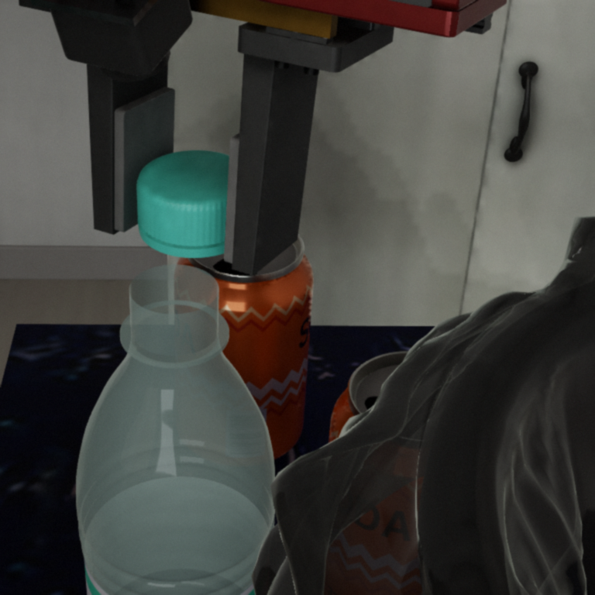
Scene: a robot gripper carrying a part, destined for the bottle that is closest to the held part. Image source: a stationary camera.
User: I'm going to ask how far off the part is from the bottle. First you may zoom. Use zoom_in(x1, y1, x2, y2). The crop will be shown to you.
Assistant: zoom_in(70, 140, 370, 440)
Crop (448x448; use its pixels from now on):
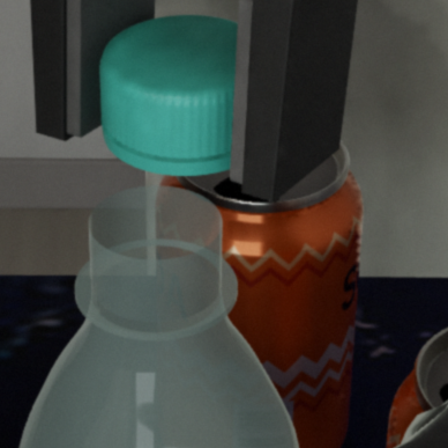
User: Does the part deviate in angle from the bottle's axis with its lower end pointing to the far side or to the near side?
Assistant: far side
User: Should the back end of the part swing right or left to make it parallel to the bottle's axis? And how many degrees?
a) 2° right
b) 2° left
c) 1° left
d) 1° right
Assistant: a
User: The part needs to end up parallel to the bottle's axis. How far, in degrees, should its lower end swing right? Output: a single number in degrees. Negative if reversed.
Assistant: -2
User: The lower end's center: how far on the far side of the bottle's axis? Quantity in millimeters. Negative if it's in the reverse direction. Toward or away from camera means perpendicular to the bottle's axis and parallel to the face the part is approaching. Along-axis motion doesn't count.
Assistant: 12.0
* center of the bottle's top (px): (156, 282)
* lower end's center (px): (189, 128)
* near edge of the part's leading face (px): (190, 176)
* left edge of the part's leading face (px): (102, 130)
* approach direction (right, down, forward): [-0.05, 0.83, 0.56]
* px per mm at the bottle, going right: 5.1
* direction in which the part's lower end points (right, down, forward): [-0.01, 0.81, 0.59]
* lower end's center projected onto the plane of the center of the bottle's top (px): (189, 247)
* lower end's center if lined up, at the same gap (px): (154, 160)
